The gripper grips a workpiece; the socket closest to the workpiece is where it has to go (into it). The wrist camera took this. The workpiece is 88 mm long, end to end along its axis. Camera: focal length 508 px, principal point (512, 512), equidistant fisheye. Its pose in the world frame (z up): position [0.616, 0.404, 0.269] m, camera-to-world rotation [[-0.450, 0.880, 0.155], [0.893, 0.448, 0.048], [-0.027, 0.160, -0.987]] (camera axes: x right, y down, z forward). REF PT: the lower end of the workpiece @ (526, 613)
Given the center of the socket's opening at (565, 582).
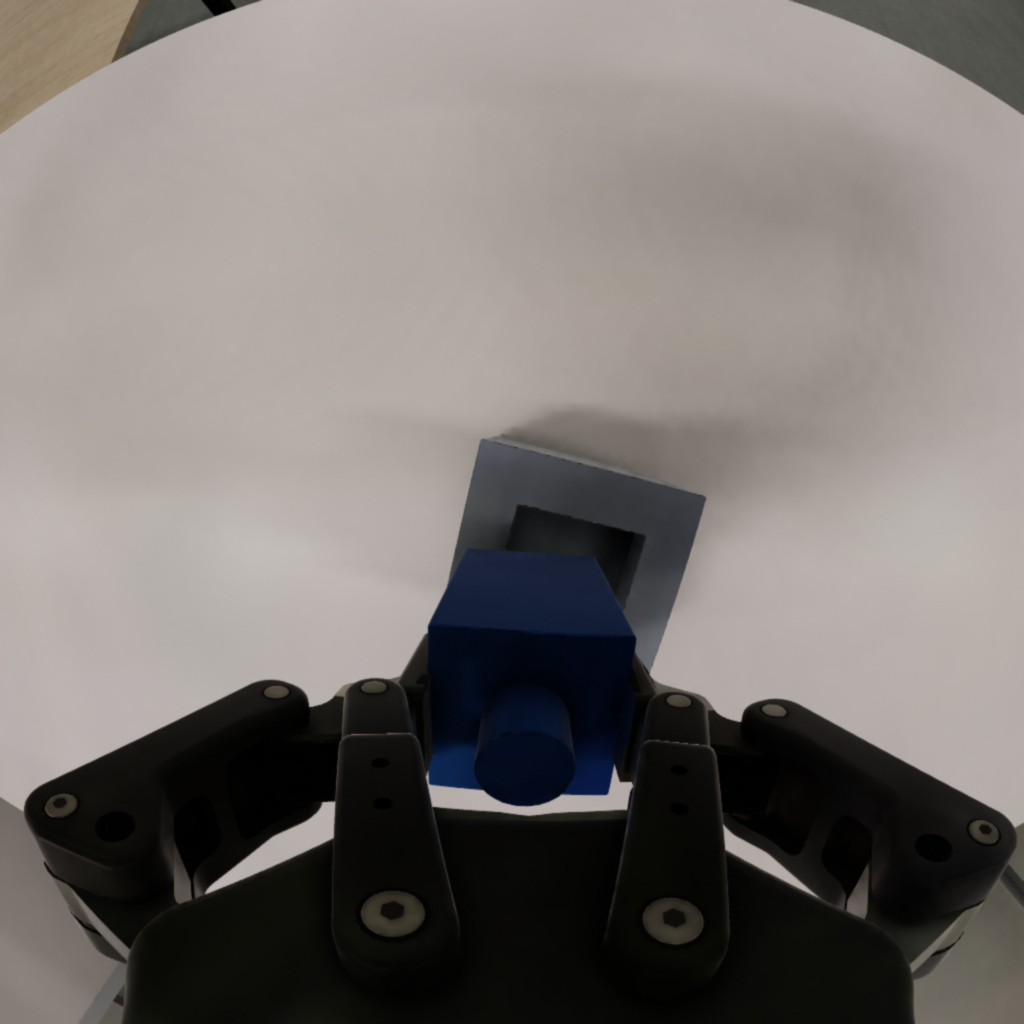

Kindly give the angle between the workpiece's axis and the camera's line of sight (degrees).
20.7°
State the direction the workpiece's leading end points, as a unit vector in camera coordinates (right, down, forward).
[0.03, -0.16, 0.99]
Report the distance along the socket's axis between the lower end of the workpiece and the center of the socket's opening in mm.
20 mm
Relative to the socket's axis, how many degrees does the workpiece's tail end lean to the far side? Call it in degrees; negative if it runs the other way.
+0.1
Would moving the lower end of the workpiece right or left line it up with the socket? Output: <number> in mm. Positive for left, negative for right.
-16
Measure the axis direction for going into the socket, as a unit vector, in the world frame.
[0.00, 0.00, -1.00]
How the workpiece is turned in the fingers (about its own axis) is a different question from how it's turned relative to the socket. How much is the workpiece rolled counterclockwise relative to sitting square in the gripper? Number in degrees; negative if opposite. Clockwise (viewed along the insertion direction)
-1.3
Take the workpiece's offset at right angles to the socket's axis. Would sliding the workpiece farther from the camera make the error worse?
Yes
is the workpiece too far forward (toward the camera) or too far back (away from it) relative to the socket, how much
too far back, 3 mm
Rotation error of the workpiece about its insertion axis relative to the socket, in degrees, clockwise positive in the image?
-10.0
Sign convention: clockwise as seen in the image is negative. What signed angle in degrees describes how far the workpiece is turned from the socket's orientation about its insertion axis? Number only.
10.0
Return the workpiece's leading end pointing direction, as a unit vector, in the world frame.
[0.00, 0.00, -1.00]
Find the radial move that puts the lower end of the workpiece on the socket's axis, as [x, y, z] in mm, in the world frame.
[-11.4, 11.3, 0.0]
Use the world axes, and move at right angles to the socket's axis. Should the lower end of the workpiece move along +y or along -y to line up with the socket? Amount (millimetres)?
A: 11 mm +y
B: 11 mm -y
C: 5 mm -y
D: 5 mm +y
A
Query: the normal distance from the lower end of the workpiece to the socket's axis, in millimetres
16 mm
